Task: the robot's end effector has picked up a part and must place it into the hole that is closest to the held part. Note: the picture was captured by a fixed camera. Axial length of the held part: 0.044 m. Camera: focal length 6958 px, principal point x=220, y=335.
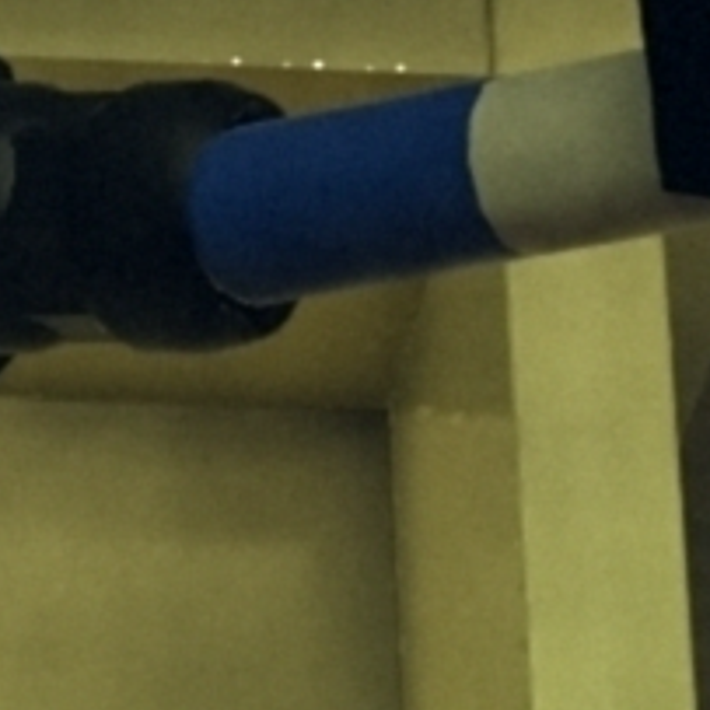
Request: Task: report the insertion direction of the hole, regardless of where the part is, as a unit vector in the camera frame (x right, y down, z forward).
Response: [-0.87, 0.00, 0.50]
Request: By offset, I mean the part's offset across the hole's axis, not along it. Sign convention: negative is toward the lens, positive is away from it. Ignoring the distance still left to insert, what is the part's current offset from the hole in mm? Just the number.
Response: -7.2
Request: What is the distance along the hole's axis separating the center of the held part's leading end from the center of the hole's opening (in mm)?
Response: 2.4 mm
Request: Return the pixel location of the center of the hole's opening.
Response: x=258, y=218
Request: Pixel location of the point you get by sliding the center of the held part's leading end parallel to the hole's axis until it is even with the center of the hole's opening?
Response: x=186, y=220
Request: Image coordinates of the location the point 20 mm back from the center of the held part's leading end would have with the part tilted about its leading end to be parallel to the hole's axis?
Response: x=589, y=218
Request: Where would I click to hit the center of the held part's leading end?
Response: x=227, y=220
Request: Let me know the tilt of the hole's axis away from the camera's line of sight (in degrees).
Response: 61°
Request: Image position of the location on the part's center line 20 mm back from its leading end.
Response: x=571, y=156
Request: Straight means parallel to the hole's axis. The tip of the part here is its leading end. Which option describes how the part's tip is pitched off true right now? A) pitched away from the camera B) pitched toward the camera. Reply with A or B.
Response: A
